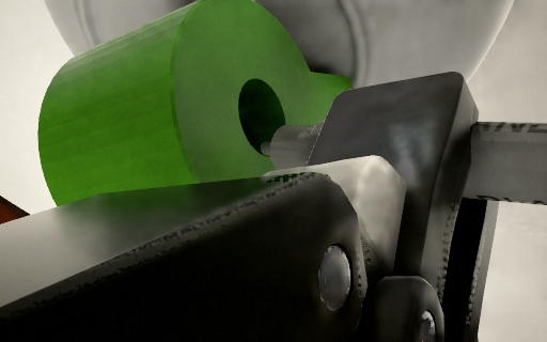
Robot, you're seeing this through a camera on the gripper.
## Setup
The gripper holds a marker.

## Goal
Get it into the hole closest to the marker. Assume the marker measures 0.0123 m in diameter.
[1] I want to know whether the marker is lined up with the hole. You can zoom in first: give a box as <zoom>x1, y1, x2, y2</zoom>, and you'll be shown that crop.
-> <zoom>120, 80, 360, 320</zoom>
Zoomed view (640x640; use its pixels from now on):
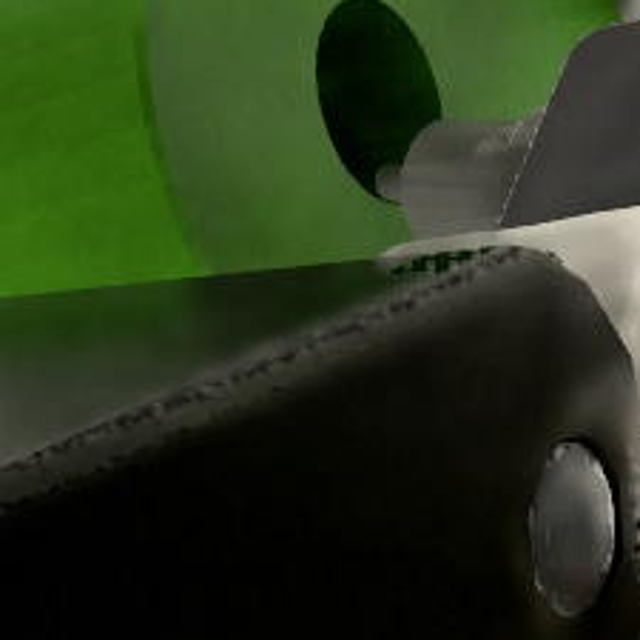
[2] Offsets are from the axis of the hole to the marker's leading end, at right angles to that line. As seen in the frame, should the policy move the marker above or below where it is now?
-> Above
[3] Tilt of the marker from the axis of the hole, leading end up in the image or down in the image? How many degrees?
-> Up, 11°
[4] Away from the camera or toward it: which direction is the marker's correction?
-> Away from the camera.
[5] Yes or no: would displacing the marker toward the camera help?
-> No
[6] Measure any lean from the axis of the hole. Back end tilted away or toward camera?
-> toward
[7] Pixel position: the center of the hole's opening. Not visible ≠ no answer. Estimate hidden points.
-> (382, 99)
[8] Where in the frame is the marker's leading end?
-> (379, 182)
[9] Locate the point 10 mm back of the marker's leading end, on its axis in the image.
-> (480, 187)
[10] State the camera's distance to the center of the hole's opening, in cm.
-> 12.8 cm
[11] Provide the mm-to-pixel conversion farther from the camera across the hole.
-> 6.9
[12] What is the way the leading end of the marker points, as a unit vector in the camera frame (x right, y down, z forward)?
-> [-0.73, -0.07, 0.68]
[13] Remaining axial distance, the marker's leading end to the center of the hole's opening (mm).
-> 3.3 mm
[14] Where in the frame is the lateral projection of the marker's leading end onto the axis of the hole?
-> (415, 90)
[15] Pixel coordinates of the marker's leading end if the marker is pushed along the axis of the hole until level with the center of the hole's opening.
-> (345, 190)
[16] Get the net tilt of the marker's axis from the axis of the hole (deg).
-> 16°
